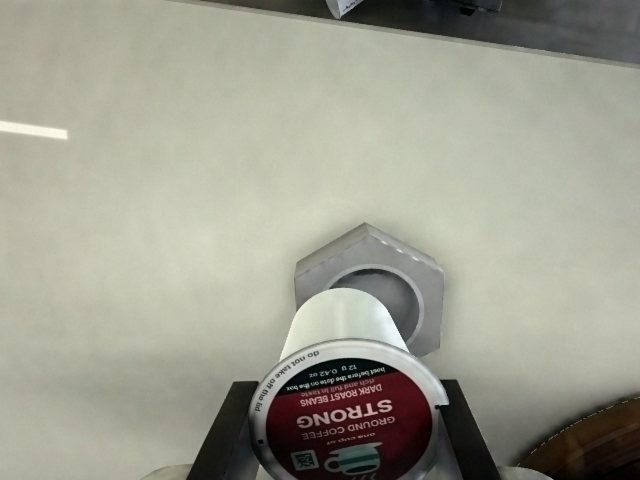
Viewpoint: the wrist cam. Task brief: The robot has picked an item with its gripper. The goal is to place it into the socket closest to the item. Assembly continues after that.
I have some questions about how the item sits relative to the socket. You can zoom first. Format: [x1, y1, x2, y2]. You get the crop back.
[180, 190, 470, 480]
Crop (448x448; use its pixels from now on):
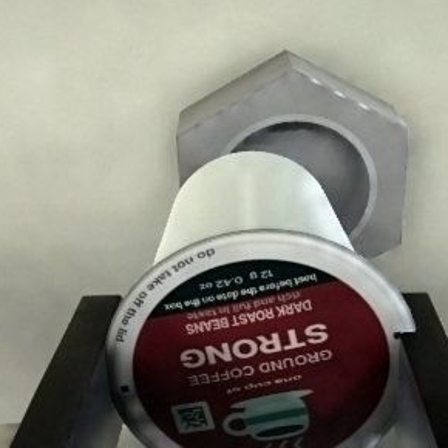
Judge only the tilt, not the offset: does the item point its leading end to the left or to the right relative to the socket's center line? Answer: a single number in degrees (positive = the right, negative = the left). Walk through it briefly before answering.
Leading end at (250, 220)
30 mm back along its center line: (257, 308)
If it were straight, that would be at (257, 310)
The difference has a component of 0.3 px to the left
At about 5.49 px/mm, that's 0.3 / 5.49 = 0.1 mm
Its tail end leans asin(0.1 / 30) = 0° that way
=> 0
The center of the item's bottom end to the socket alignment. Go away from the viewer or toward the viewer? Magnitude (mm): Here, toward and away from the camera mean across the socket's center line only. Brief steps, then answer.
Leading end at (250, 220), socket at (292, 193)
Gap along the axis ≈ 14.7 mm
Pushed straight in, it lands at (247, 188)
Its miss has a component of 11.2 px toward the viewer
Scale that way ≈ 3.49 px/mm
Offset = 11.2 / 3.49 = 3.2 mm
=> Away, 3.2 mm
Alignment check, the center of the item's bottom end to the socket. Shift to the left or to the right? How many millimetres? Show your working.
Leading end at (250, 220), socket at (292, 193)
Gap along the axis ≈ 14.7 mm
Pushed straight in, it lands at (247, 188)
Its miss has a component of 44.0 px to the left
Scale that way ≈ 3.95 px/mm
Offset = 44.0 / 3.95 = 11.1 mm
=> Right, 11.1 mm
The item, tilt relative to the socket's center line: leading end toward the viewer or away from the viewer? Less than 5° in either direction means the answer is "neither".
neither
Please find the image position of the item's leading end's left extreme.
(172, 231)
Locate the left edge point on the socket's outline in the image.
(215, 204)
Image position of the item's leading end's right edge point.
(328, 209)
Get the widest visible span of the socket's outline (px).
155 px
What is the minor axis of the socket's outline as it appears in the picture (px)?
136 px
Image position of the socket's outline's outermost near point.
(282, 121)
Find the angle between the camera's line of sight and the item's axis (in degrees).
32°
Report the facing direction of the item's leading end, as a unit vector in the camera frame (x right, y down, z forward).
[0.01, -0.31, 0.95]
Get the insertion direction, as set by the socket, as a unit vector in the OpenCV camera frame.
[0.01, -0.32, 0.95]
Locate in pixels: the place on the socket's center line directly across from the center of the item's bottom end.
(299, 225)
